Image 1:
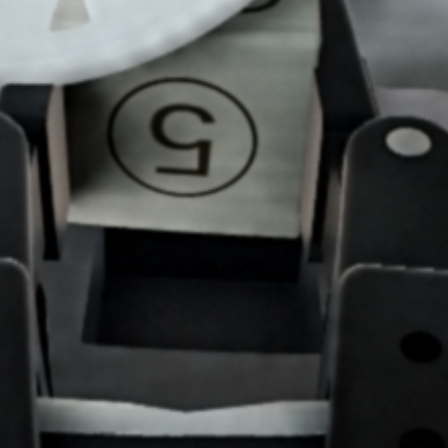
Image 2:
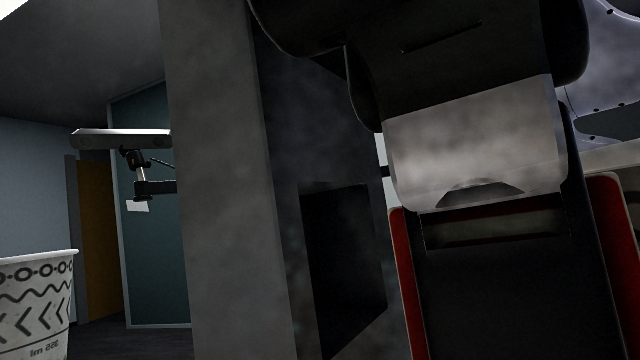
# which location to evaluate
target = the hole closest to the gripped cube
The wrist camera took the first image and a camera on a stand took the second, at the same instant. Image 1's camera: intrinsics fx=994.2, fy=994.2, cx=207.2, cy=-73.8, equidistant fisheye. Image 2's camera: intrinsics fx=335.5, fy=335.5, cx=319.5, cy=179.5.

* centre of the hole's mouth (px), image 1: x=205, y=267
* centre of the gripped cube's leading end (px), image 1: x=189, y=160
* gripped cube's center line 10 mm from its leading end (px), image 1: x=191, y=101
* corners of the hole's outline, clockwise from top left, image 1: x=103, y=190, x=309, y=200, x=325, y=354, x=80, y=344
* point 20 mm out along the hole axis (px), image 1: x=212, y=157
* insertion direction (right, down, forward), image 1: [-0.05, 0.91, 0.42]
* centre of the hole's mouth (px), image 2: x=349, y=254
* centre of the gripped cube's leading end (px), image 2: x=423, y=283
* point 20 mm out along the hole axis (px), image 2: x=446, y=246
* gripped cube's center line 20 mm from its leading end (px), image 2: x=541, y=278
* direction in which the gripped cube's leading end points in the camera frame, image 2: [-0.85, 0.20, 0.49]
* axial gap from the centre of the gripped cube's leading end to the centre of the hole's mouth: 13.8 mm
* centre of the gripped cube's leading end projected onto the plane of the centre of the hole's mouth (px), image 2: x=361, y=285
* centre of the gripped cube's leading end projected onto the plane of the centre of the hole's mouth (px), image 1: x=186, y=232

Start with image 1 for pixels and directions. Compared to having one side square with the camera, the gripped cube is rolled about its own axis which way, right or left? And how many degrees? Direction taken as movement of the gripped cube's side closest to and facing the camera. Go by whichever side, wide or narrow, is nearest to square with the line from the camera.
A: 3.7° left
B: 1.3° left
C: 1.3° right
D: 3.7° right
A

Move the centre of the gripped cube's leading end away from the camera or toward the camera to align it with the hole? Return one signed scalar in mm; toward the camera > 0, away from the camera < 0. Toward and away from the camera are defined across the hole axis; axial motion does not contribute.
+7.2

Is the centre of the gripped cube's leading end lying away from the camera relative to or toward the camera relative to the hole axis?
away

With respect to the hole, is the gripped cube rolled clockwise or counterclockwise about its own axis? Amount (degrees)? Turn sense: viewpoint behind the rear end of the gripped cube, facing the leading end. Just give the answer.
clockwise, 2.8°

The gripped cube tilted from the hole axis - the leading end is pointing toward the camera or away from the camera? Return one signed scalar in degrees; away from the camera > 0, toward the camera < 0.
+0.6

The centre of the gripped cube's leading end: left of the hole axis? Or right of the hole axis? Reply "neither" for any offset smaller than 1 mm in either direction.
left

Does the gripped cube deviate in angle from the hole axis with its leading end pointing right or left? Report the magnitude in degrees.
right, 1.2°

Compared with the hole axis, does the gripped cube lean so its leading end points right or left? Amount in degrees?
right, 1.2°
